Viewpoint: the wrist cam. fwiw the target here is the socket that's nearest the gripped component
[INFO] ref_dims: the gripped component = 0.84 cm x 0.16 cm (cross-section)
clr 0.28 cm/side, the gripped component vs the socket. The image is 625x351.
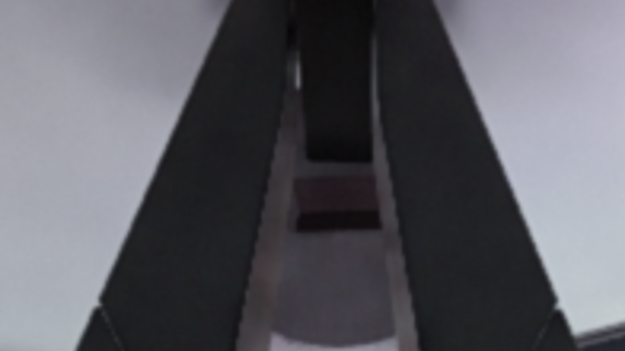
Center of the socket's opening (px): (342, 202)
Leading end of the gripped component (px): (340, 157)
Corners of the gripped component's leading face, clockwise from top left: (306, 150), (374, 152), (373, 164), (305, 162)
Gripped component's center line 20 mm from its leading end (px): (338, 79)
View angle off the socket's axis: 23°
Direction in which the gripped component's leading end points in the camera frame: [0.00, 0.59, 0.81]
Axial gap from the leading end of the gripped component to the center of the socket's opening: 3.8 mm
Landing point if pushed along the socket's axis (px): (342, 170)

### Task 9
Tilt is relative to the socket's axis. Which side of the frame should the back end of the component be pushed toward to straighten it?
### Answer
Left

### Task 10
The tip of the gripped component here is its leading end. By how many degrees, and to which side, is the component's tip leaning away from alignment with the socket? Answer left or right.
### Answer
4 degrees, left

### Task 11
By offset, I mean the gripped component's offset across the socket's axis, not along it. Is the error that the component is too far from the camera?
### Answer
Yes

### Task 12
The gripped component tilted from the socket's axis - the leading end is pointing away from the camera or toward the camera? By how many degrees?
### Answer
Away, 1°
